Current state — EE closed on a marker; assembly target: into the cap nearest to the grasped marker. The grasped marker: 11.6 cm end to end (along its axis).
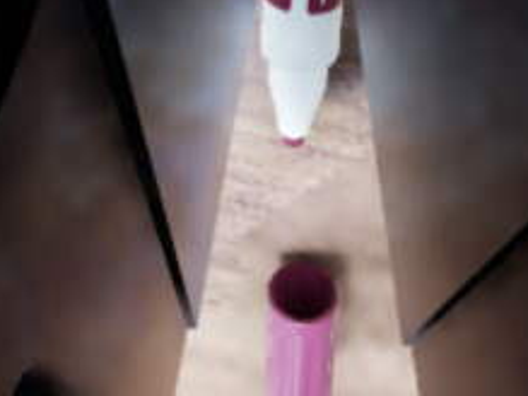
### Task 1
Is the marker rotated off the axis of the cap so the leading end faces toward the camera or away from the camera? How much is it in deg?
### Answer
away, 12 degrees

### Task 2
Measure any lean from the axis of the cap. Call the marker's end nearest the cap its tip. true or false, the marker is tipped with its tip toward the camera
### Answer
false

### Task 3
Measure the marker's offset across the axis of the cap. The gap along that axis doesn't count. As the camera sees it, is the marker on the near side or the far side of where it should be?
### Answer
the near side

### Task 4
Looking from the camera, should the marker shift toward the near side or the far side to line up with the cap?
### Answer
Far side

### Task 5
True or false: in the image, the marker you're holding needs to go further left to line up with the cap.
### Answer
False

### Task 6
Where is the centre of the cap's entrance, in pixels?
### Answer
(303, 290)

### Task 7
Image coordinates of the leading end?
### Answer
(292, 145)

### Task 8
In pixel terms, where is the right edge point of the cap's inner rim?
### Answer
(333, 293)

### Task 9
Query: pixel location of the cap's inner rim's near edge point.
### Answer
(302, 319)

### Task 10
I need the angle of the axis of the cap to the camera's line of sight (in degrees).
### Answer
50 degrees

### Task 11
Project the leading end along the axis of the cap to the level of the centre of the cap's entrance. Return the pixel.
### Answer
(283, 314)

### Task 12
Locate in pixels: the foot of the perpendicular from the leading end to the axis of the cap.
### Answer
(311, 131)
